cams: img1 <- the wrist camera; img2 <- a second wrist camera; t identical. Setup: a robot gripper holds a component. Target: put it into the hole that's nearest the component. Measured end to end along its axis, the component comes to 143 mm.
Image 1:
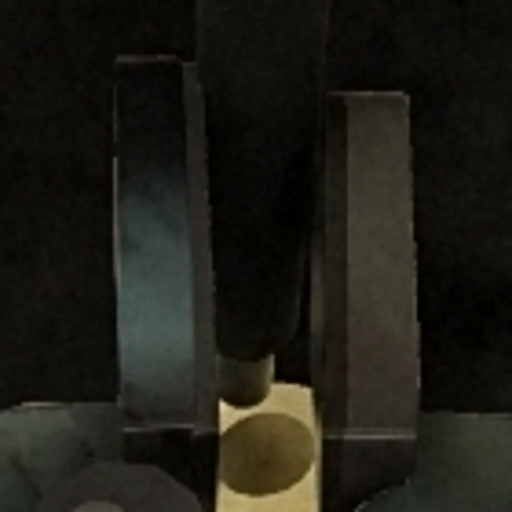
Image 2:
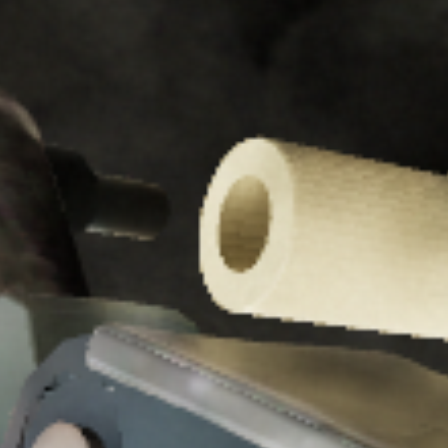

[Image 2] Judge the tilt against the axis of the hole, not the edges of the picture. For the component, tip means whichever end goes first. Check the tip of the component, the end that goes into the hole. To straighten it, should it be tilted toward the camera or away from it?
Toward the camera

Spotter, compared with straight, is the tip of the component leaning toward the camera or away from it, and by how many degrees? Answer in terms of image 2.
Away from the camera, 17°
